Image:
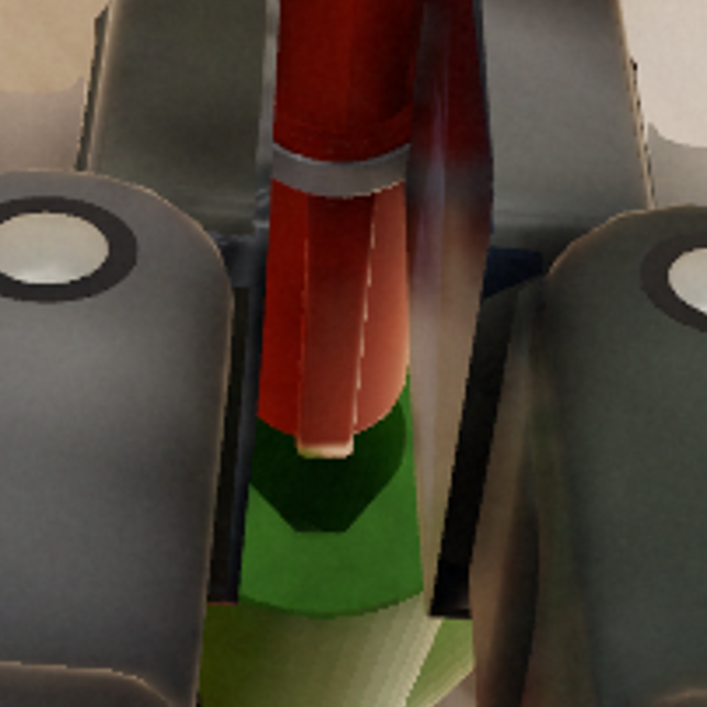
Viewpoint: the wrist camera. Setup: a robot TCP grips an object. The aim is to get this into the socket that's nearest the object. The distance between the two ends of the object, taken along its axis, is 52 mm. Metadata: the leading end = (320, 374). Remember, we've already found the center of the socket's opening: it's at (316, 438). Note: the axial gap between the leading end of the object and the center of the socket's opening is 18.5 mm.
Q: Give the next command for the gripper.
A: Tilt the object's back end 5° right, pivoting on its leading end. Move the object 1 mm right and 5 mm to the far side. Then guide it straight in.
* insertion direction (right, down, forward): [-0.13, 0.46, 0.88]
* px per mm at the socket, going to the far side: 12.2
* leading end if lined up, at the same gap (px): (347, 318)
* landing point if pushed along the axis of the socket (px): (291, 491)
